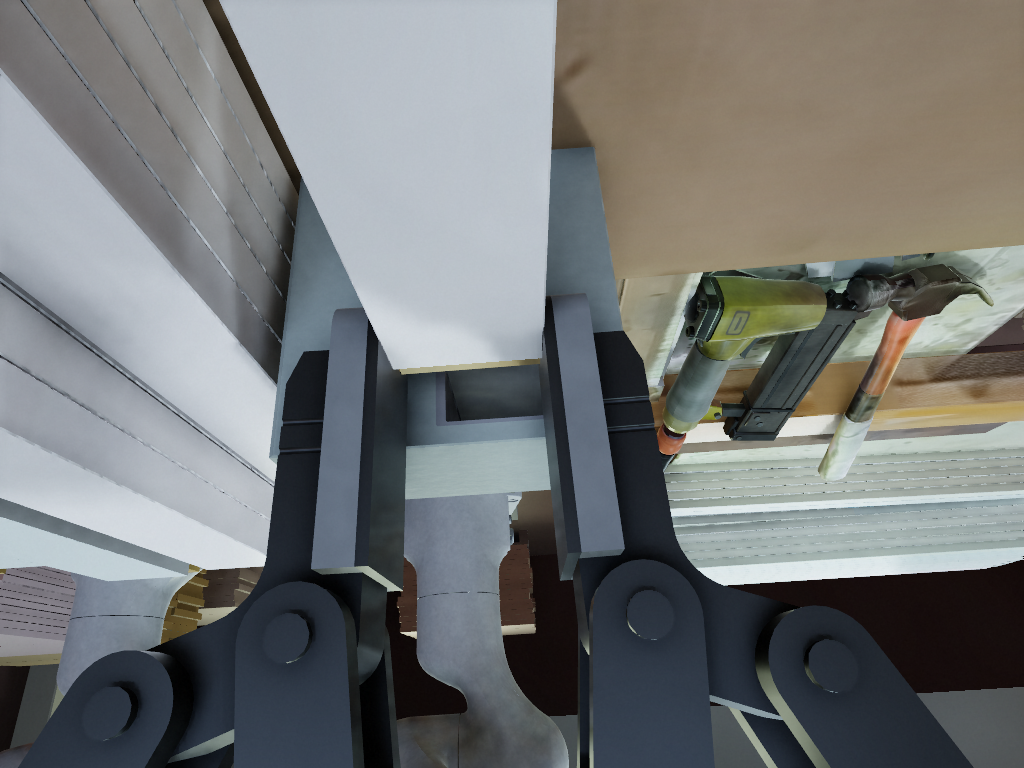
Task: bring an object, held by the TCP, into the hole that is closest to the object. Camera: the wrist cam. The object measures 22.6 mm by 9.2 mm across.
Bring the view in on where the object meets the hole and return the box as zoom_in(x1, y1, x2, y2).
zoom_in(190, 0, 690, 500)
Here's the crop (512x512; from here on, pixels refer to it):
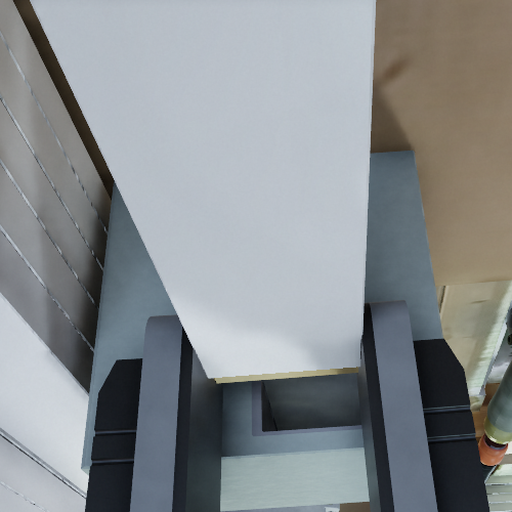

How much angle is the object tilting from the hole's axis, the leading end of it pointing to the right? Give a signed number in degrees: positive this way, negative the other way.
0

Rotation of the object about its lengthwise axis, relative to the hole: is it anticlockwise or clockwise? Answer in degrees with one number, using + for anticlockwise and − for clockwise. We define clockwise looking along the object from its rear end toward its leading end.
1

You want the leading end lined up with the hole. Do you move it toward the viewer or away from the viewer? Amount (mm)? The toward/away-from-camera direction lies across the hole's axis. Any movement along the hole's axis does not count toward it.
3 mm toward

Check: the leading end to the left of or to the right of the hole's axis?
Left

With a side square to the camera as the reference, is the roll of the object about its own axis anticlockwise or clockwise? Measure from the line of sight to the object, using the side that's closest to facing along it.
Clockwise

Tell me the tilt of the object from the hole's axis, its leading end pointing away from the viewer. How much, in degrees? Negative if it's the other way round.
2

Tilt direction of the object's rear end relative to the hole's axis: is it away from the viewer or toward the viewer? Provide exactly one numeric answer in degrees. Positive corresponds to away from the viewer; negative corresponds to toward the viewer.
-2

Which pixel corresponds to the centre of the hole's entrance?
(330, 399)

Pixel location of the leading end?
(286, 365)

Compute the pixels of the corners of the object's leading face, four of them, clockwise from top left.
(215, 356), (356, 346), (359, 373), (215, 384)

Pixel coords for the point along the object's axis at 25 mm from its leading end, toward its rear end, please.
(269, 274)

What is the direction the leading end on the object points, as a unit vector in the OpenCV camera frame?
[0.03, 0.40, 0.91]

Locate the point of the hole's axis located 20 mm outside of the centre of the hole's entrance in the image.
(325, 339)

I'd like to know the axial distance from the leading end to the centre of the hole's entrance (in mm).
8

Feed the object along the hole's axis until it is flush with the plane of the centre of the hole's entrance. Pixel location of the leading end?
(291, 388)

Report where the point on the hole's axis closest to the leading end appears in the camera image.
(328, 377)
